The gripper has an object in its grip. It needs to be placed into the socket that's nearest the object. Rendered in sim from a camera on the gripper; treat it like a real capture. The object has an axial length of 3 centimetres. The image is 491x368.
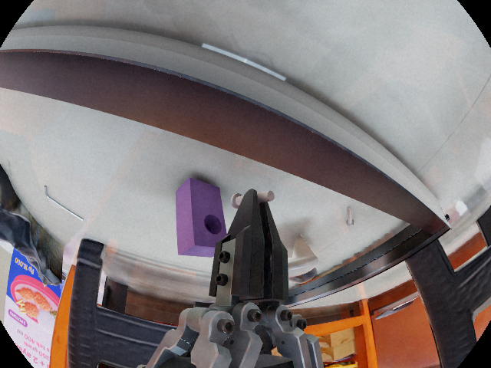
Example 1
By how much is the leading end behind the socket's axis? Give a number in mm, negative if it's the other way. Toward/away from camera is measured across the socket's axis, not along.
1

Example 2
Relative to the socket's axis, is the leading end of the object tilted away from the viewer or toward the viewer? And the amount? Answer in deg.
Away, 20 degrees

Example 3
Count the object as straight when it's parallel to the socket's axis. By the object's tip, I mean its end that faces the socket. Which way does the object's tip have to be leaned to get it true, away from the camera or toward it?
Toward

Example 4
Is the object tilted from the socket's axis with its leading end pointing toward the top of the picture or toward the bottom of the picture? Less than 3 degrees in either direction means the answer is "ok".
Up

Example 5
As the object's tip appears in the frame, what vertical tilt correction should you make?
Tip tilted down

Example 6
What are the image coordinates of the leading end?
(236, 201)

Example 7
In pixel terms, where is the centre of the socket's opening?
(213, 224)

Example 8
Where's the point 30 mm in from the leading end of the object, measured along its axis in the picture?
(271, 195)

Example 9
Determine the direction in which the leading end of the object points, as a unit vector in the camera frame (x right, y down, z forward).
[-0.63, 0.16, 0.76]

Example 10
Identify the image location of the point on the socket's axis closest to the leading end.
(239, 206)

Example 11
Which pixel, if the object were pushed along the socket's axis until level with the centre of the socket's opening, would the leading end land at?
(211, 219)
